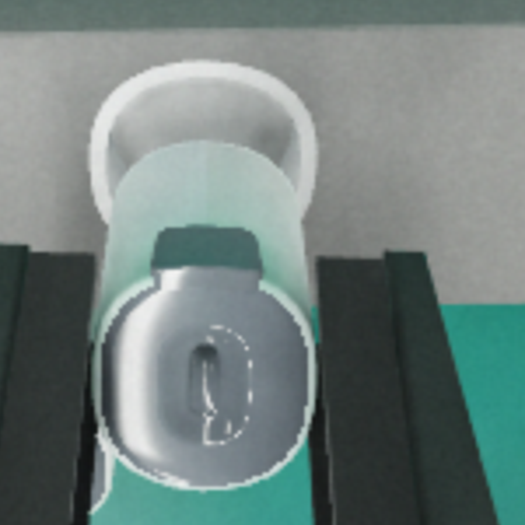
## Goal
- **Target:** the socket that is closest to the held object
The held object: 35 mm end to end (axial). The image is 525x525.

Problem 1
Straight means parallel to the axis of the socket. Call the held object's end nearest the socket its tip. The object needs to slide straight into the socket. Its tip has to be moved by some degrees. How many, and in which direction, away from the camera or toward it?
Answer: 12.3 degrees, toward the camera.
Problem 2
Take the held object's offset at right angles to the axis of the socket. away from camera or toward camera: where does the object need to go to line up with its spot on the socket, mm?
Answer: toward camera, 4.9 mm
